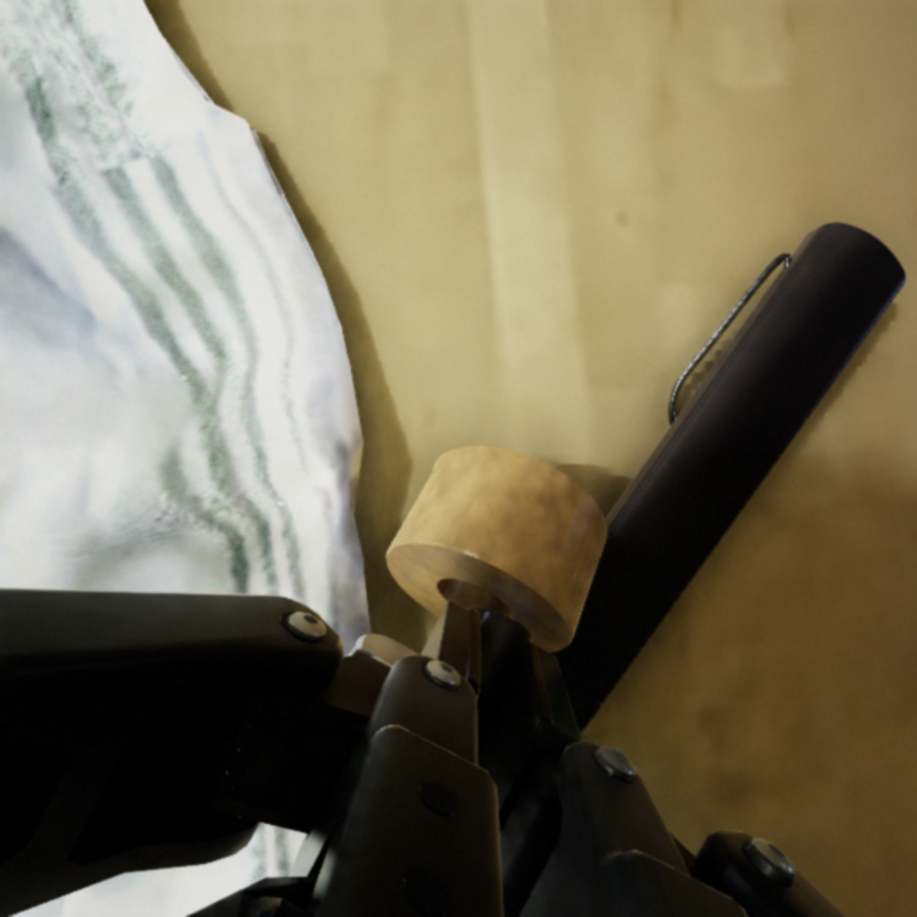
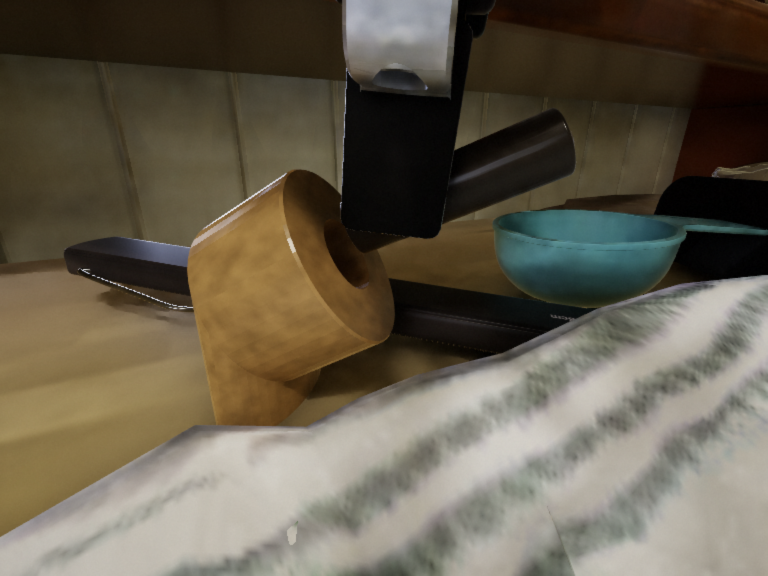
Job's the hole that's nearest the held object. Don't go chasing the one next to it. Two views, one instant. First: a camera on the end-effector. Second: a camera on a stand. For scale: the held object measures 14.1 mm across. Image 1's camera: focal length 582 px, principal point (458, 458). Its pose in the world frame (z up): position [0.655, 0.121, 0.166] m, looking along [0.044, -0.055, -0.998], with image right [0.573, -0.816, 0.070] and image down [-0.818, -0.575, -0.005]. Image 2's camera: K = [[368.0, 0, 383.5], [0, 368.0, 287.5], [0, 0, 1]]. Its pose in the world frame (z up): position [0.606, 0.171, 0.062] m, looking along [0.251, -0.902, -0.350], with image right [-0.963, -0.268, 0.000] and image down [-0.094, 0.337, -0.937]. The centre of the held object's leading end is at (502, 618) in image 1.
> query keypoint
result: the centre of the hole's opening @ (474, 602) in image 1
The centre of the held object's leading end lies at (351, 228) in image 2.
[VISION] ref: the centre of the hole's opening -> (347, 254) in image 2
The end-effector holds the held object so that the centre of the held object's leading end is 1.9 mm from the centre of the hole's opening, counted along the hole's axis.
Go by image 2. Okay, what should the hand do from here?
Tilt the held object's rear end 6° toward the top of the picture and 2° toward the viewer, pivoting on its leading end. Move the held object 5 mm toward the bottom of the picture and 6 mm toward the viewer. Then push it straight in.

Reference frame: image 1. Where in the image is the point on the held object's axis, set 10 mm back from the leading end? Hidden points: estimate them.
(483, 664)

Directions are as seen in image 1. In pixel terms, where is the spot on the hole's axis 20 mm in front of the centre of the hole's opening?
(434, 689)

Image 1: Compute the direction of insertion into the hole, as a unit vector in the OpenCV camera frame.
[0.41, -0.74, 0.53]

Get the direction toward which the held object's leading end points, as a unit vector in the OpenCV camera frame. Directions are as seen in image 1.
[0.41, -0.80, 0.43]

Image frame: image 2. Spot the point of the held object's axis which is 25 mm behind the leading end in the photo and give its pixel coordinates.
(449, 187)

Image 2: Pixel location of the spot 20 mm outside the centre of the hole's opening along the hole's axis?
(423, 213)

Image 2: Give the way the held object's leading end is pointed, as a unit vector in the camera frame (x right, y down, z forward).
[-0.91, 0.32, 0.28]

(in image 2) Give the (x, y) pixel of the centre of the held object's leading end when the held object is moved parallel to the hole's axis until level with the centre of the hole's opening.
(345, 231)

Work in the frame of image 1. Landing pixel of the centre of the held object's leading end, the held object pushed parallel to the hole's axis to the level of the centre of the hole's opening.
(505, 611)

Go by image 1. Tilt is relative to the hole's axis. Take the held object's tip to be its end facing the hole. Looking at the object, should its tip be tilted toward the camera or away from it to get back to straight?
away

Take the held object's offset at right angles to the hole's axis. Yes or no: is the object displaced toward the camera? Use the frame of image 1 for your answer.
Yes

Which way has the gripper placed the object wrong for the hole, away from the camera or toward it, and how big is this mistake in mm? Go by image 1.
Toward the camera, 3 mm.
